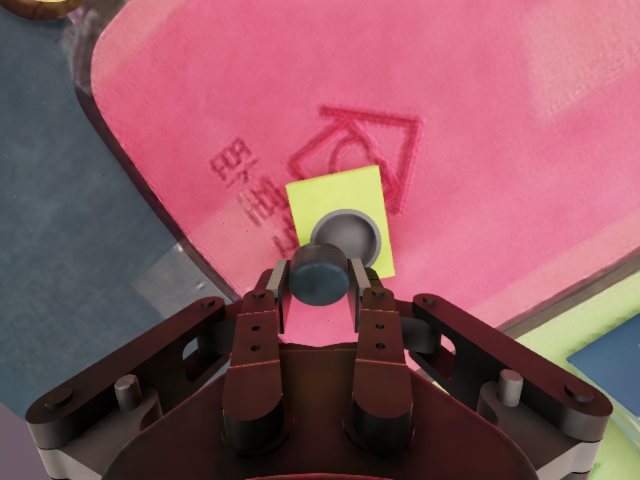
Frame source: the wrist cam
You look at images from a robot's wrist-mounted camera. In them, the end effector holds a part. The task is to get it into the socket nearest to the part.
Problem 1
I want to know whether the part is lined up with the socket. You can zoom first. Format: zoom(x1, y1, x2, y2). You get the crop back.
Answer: zoom(260, 180, 440, 360)
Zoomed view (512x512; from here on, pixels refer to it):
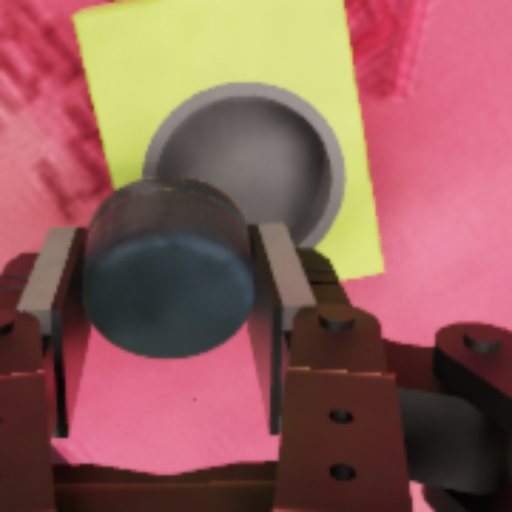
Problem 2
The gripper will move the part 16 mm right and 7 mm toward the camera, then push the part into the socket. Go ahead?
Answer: No. Tilt the part's rear end 19° toward the camera, pivoting on its leading end. Then make that move, and guide it straight in.
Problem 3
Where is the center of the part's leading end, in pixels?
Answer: [167, 240]
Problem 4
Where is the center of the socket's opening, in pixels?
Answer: [243, 182]
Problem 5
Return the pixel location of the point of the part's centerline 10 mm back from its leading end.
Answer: [168, 275]
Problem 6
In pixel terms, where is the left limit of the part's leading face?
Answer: [86, 245]
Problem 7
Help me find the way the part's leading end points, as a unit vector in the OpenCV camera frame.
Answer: [-0.01, -0.57, 0.82]
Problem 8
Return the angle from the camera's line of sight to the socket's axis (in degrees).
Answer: 17
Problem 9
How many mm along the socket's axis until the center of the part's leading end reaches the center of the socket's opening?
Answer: 10 mm
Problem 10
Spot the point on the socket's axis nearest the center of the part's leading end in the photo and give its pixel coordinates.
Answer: [247, 198]
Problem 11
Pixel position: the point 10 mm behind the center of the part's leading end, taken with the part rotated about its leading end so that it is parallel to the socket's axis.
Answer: [166, 260]
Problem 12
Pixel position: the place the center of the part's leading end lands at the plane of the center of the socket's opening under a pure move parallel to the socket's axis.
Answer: [168, 222]
